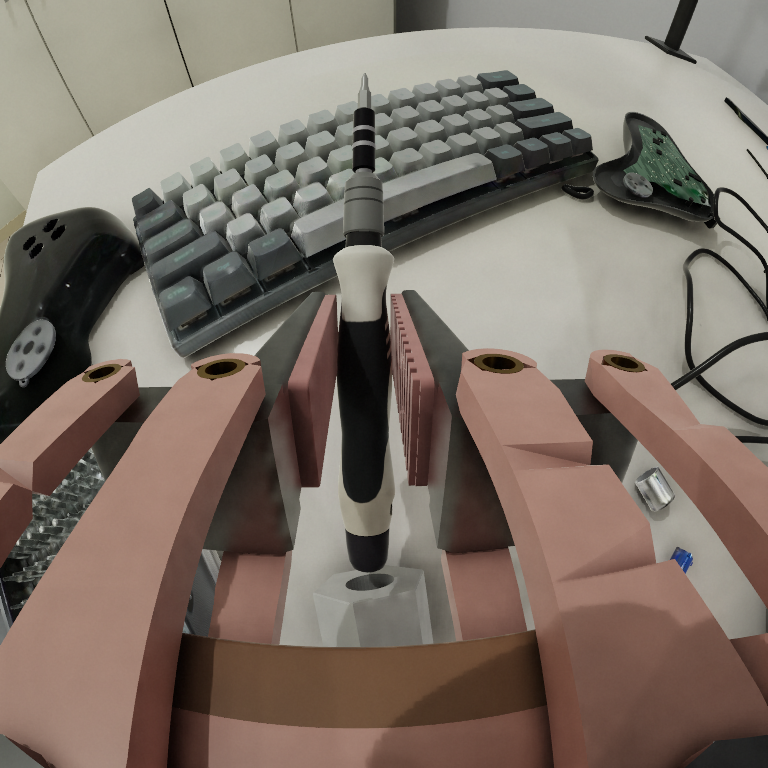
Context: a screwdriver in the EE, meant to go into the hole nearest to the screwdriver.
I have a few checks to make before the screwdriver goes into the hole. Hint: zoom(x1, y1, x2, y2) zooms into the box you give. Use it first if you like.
zoom(260, 420, 500, 660)
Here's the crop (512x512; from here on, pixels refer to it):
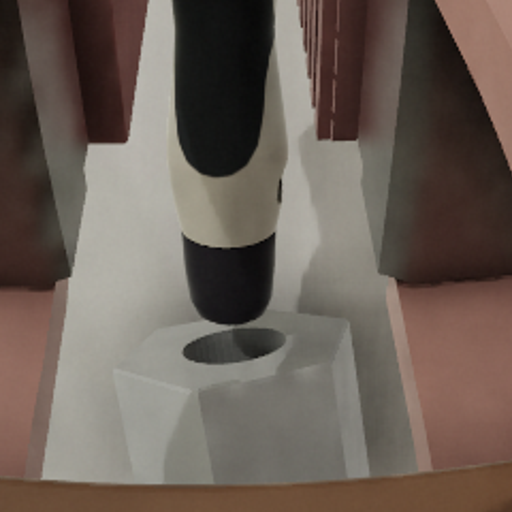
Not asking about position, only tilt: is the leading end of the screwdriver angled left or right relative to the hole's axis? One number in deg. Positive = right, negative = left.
-6
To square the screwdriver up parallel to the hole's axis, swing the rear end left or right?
left
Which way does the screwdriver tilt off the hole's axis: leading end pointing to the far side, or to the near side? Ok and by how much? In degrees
16° to the far side
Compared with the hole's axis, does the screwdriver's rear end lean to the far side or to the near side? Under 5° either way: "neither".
near side
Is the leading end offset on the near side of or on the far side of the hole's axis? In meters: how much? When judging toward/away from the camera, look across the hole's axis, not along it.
0.0019 m to the near side
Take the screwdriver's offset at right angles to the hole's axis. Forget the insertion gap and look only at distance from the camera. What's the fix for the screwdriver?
Move it away from the camera.
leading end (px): (231, 313)
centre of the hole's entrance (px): (234, 345)
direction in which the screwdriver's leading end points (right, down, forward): [0.01, 0.99, 0.11]
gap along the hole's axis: 0.0057 m
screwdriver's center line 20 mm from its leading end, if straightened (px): (211, 183)
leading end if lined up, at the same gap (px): (228, 310)
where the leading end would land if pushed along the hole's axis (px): (236, 348)
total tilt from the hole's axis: 17°
